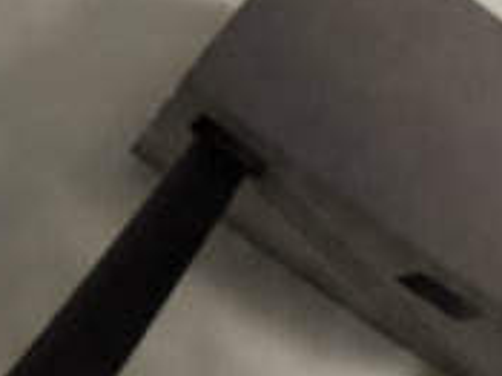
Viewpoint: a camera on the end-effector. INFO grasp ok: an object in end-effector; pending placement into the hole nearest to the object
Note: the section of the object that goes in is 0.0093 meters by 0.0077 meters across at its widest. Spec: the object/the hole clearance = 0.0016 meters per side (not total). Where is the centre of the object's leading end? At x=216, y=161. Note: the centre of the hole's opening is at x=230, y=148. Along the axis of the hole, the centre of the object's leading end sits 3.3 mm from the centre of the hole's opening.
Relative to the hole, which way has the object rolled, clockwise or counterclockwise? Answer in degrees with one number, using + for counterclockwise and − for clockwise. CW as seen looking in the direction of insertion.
5
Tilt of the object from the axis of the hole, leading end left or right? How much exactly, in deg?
Left, 2°
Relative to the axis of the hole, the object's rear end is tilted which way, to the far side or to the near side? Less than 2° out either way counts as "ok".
Near side
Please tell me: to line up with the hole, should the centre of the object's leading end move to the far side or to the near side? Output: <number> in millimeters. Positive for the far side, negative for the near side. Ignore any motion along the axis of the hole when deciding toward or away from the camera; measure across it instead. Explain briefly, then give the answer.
Leading end at x=216, y=161, hole at x=230, y=148
Gap along the axis ≈ 3.3 mm
Pushed straight in, it lands at x=230, y=143
Its miss has a component of 4.1 px to the near side
Scale that way ≈ 2.14 px/mm
Offset = 4.1 / 2.14 = 1.9 mm
Final answer: 1.9
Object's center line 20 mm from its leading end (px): x=143, y=264
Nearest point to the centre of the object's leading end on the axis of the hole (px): x=216, y=166
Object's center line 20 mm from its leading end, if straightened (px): x=127, y=275
